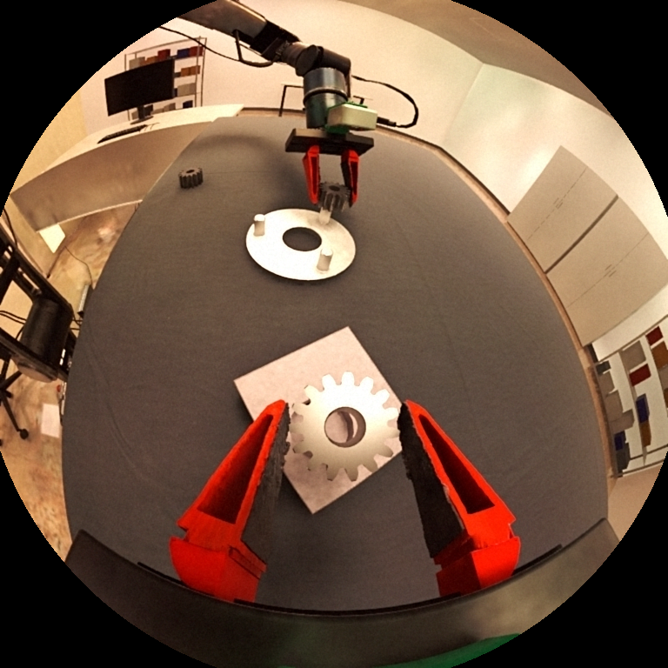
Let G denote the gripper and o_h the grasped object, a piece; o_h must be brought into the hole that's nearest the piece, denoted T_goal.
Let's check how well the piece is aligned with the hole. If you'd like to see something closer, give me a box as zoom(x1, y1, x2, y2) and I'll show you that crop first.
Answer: zoom(230, 360, 380, 510)
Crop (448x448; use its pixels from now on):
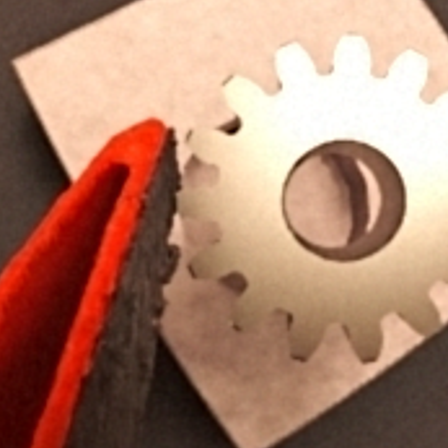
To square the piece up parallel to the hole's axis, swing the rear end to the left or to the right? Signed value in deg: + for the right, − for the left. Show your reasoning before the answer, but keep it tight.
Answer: Leading end at (332, 200)
20 mm back along its center line: (341, 200)
If it were straight, that would be at (371, 181)
The difference has a component of 28.8 px to the left
At about 7.28 px/mm, that's 28.8 / 7.28 = 4.0 mm
Its rear end leans asin(4.0 / 20) = 12° that way, so its leading end points to the right
Final answer: 12
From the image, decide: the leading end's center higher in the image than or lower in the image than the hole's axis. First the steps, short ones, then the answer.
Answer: Leading end at (332, 200), hole at (276, 204)
Gap along the axis ≈ 54.8 mm
Pushed straight in, it lands at (270, 228)
Its miss has a component of 24.5 px toward the bottom of the picture
Scale that way ≈ 4.25 px/mm
Offset = 24.5 / 4.25 = 5.8 mm
Final answer: lower
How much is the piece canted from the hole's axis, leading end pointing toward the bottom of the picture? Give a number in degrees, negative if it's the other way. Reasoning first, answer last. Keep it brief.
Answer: Leading end at (332, 200)
20 mm back along its center line: (341, 200)
If it were straight, that would be at (371, 181)
The difference has a component of 18.3 px toward the bottom of the picture
At about 7.41 px/mm, that's 18.3 / 7.41 = 2.5 mm
Its rear end leans asin(2.5 / 20) = 7° that way, so its leading end points toward the top of the picture
Final answer: -7
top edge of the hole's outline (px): (277, 109)
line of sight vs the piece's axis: 3°
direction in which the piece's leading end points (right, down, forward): [-0.03, 0.37, 0.93]
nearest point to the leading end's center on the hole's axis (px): (339, 165)
